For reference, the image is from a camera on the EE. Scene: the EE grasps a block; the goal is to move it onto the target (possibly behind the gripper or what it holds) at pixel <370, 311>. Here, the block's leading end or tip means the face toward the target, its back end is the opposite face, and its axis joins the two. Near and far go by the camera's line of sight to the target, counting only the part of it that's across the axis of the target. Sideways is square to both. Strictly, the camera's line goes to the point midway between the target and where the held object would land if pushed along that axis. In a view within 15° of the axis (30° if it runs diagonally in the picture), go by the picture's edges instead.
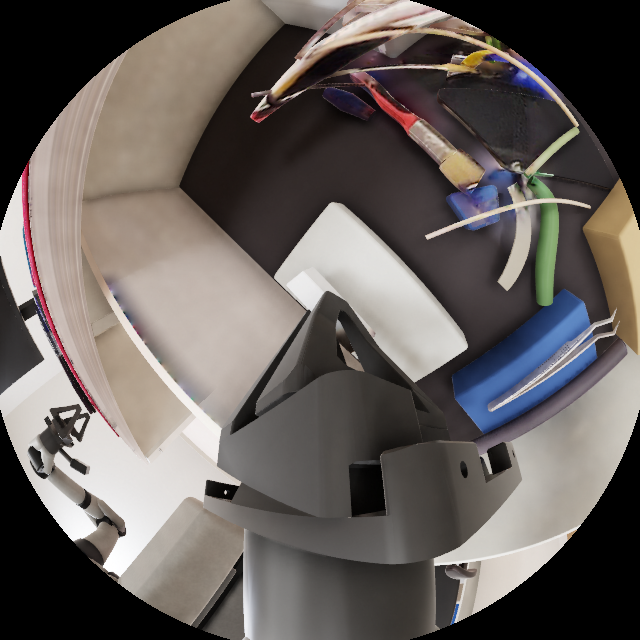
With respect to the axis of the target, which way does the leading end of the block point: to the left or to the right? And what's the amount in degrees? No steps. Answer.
4° right
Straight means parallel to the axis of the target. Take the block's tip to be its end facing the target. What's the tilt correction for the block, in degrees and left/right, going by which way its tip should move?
4° left
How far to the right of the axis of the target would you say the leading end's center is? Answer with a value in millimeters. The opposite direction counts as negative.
-19.5
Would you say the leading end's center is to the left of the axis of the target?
Yes
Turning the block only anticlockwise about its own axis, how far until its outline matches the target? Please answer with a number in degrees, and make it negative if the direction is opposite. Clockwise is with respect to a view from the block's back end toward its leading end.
0
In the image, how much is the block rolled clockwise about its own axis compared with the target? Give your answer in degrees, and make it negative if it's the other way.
0
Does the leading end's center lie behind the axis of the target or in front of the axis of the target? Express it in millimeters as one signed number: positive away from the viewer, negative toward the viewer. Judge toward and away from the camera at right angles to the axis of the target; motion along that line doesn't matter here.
-0.5
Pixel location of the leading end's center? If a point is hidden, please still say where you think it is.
(335, 305)
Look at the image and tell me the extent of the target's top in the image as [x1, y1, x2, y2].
[272, 201, 469, 395]
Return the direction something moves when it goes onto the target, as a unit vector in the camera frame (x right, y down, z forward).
[0.36, -0.42, 0.83]
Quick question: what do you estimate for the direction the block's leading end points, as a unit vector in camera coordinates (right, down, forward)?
[0.41, -0.36, 0.84]
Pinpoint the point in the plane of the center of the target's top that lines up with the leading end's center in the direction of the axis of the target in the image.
(344, 294)
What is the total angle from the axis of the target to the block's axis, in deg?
5
